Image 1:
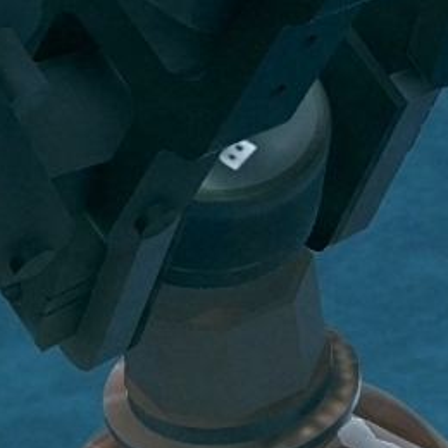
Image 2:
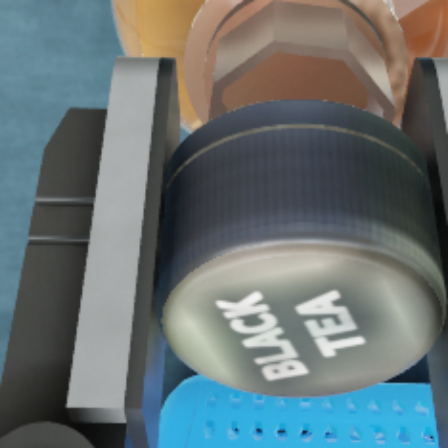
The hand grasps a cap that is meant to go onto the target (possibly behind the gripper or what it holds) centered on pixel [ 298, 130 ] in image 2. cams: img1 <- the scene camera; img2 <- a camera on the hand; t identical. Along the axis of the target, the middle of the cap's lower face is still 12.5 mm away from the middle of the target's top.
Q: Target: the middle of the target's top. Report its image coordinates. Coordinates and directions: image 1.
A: [212, 273]
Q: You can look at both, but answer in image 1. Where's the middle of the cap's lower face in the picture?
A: [193, 190]
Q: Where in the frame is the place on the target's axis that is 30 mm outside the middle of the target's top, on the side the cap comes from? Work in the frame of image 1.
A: [178, 66]
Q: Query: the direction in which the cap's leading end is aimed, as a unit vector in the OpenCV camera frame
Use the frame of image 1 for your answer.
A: [-0.15, 0.61, 0.78]
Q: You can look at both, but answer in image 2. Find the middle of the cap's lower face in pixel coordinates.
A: [296, 186]
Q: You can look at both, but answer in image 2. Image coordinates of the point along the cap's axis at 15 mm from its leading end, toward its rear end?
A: [301, 316]
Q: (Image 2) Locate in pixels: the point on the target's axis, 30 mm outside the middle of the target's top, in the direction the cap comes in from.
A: [306, 291]
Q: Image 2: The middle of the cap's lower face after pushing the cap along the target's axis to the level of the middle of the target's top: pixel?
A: [294, 129]
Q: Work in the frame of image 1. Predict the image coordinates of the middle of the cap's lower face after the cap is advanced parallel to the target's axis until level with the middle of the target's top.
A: [207, 274]
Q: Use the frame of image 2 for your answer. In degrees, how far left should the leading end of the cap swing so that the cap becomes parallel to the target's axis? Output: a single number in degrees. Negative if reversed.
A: 0
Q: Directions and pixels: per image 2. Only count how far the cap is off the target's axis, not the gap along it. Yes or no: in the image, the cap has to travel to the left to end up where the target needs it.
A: No
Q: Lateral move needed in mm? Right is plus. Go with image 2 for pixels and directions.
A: 0.6 mm
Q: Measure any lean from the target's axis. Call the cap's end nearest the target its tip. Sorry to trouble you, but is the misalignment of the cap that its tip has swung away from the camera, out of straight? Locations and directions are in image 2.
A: No
